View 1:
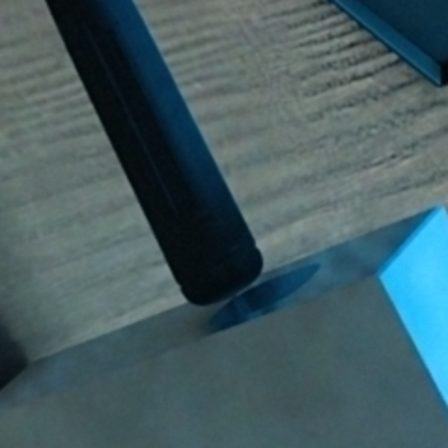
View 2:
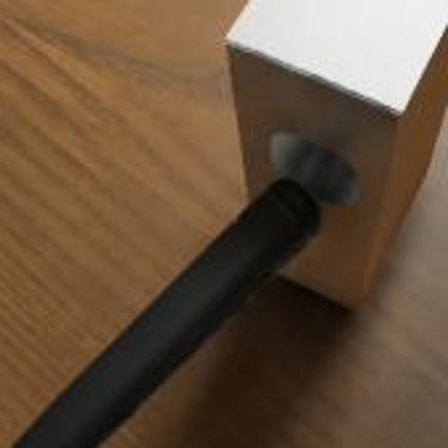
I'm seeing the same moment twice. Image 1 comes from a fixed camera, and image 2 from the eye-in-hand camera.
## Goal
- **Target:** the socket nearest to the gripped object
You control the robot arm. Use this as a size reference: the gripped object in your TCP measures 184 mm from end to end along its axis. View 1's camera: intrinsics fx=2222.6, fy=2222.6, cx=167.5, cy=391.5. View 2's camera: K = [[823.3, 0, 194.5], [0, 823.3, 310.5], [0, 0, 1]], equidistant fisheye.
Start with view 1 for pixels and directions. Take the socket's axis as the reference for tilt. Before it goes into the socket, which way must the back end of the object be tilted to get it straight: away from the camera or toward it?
The back end must be tilted 21° toward the camera.
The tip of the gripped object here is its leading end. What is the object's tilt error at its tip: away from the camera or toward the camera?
The tip is off by 21° toward the camera.
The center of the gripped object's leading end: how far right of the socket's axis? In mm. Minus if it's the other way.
-5
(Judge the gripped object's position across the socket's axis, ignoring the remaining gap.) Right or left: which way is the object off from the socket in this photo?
It's off to the left.
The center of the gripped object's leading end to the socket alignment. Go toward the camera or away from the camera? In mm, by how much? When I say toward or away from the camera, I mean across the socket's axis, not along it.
Toward, 3 mm
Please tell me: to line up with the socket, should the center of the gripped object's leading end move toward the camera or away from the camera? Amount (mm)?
Toward, 3 mm
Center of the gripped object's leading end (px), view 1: [231, 294]
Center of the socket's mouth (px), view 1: [263, 294]
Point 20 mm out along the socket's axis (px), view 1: [211, 197]
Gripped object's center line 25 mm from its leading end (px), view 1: [172, 172]
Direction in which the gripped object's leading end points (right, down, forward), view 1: [0.43, 0.89, -0.13]
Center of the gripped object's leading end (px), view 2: [309, 194]
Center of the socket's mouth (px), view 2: [313, 171]
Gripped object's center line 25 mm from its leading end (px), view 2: [216, 286]
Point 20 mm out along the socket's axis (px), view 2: [263, 261]
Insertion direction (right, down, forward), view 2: [0.49, -0.85, 0.20]
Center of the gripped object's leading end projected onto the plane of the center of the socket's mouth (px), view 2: [314, 185]
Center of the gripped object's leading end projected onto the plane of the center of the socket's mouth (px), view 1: [237, 304]
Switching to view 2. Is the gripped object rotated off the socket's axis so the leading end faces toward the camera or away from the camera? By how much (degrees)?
Toward, 14 deg
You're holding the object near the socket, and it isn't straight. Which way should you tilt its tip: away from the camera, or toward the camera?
away
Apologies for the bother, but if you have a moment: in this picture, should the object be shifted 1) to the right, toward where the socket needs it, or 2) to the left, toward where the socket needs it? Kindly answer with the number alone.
2
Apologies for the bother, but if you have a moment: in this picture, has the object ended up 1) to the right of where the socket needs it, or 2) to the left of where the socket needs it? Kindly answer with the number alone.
1
